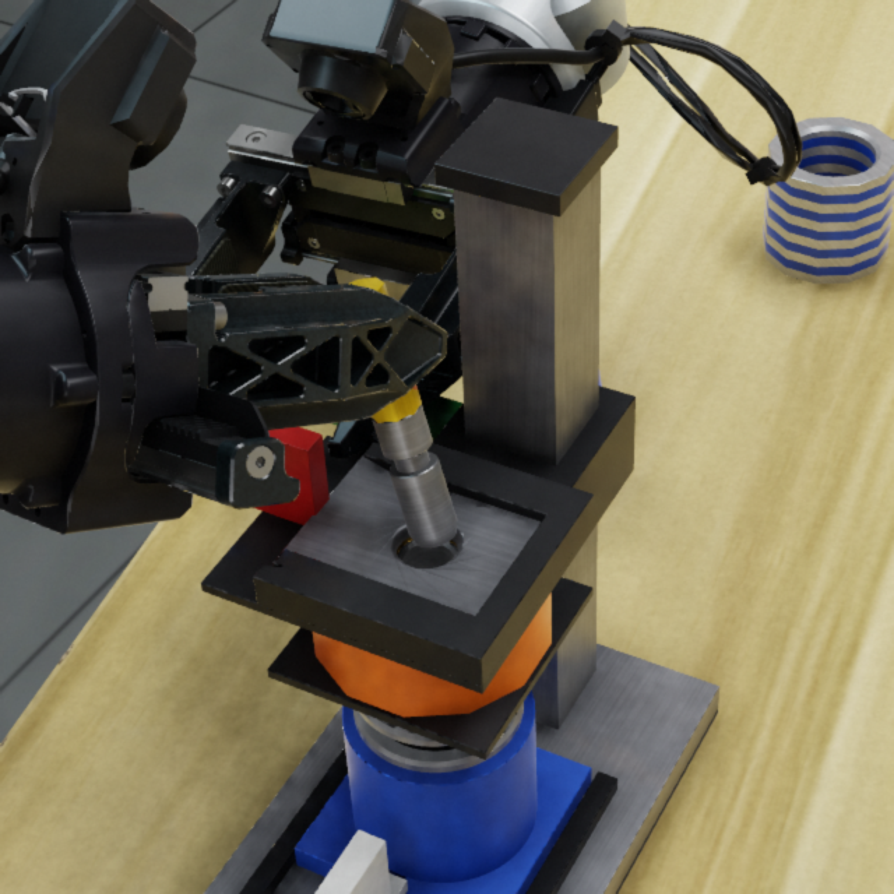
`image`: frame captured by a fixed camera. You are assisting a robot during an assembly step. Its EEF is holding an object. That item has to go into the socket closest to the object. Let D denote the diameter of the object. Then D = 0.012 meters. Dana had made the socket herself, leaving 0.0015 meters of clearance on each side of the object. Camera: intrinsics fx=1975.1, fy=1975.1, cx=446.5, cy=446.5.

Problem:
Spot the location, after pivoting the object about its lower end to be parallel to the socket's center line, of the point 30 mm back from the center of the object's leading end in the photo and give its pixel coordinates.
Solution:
(430, 442)
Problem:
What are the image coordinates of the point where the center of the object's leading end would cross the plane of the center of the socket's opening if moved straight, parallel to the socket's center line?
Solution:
(436, 544)
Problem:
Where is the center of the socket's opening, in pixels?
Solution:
(426, 543)
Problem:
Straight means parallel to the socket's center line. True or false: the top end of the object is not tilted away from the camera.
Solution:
False
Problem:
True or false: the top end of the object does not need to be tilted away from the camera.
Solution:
True
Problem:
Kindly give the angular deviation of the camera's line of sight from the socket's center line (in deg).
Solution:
46 degrees
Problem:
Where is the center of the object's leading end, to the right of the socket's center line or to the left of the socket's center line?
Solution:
Right
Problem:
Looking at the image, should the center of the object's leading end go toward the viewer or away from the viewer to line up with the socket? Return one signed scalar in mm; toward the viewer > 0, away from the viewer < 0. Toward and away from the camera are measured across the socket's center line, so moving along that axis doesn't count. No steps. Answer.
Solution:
-0.5
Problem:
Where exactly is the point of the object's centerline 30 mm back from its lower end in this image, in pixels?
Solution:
(401, 428)
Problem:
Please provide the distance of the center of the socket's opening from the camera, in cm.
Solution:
47.2 cm
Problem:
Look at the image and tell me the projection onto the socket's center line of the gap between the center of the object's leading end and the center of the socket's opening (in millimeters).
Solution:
2.3 mm
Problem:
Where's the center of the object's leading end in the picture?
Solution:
(436, 537)
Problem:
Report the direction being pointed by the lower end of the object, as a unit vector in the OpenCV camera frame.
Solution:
[0.26, 0.86, 0.44]
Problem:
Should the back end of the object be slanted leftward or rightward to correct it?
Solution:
It should be slanted rightward.
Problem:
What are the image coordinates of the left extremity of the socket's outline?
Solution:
(392, 545)
